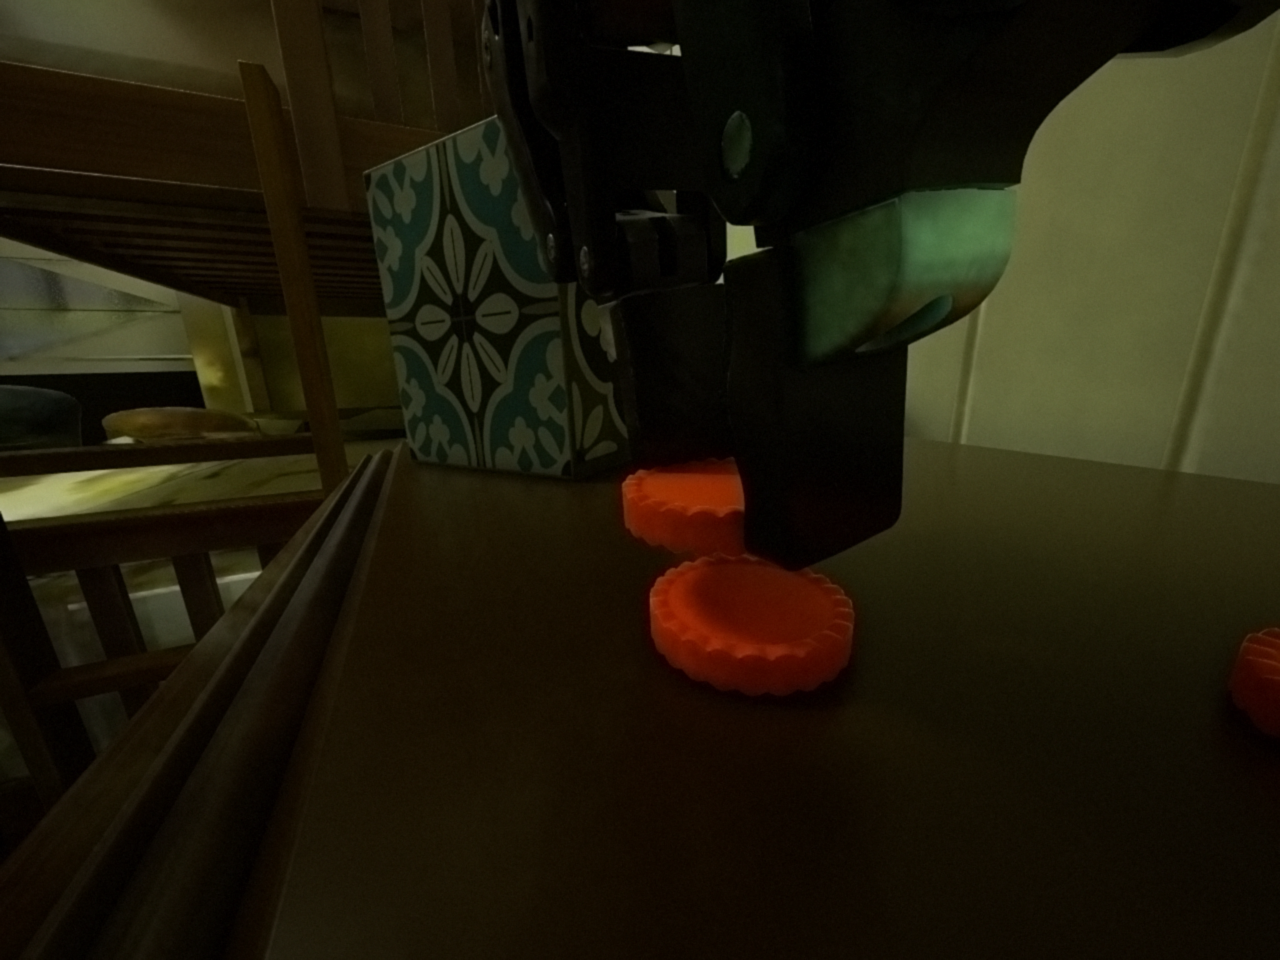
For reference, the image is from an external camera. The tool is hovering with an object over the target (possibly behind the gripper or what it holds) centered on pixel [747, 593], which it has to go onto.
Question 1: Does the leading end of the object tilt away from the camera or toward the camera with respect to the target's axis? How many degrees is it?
Away, 1°

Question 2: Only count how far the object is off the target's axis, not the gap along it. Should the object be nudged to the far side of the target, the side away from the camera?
No

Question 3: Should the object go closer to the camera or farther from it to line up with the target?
Closer
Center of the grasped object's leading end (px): [720, 517]
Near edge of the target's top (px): [749, 654]
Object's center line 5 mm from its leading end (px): [719, 488]
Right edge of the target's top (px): [852, 600]
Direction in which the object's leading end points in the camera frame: [0.05, 0.96, 0.26]
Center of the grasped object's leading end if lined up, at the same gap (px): [748, 525]
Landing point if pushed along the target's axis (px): [719, 582]
